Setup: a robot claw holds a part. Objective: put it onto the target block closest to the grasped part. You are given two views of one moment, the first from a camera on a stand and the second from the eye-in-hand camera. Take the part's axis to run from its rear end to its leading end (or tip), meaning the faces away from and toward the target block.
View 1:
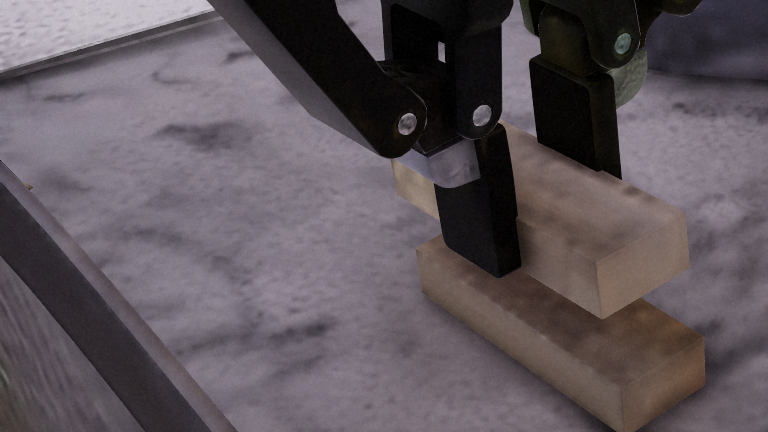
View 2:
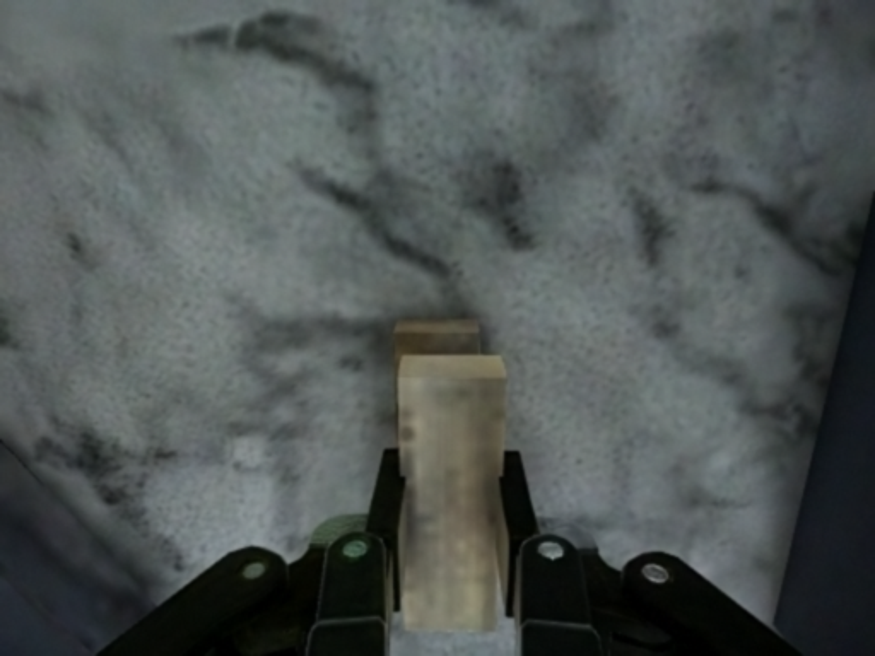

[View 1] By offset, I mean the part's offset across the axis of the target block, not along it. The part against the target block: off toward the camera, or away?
toward the camera
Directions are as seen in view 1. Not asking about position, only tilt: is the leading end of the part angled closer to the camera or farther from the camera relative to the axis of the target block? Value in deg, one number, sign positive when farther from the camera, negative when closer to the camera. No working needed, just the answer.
-3
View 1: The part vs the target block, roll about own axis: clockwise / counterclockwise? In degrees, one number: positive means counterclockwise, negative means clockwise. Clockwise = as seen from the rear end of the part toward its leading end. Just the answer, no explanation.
-1
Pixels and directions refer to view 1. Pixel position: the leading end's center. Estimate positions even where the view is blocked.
x=534, y=229
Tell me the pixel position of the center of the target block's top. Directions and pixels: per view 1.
x=551, y=289
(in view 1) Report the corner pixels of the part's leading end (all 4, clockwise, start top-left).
x=396, y=195, x=478, y=153, x=691, y=268, x=602, y=321
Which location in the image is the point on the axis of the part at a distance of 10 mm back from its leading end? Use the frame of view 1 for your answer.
x=529, y=193
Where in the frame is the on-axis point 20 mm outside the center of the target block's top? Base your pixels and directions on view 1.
x=544, y=220
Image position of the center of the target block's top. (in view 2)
x=438, y=449
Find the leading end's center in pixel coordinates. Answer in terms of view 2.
x=450, y=481
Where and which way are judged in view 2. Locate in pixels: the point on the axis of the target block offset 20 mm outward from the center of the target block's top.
x=437, y=484
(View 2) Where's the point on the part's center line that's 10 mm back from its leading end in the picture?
x=450, y=504
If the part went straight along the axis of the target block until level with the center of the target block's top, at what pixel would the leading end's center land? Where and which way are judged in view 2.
x=449, y=448
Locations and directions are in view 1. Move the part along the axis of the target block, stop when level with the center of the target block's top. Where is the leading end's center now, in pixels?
x=541, y=296
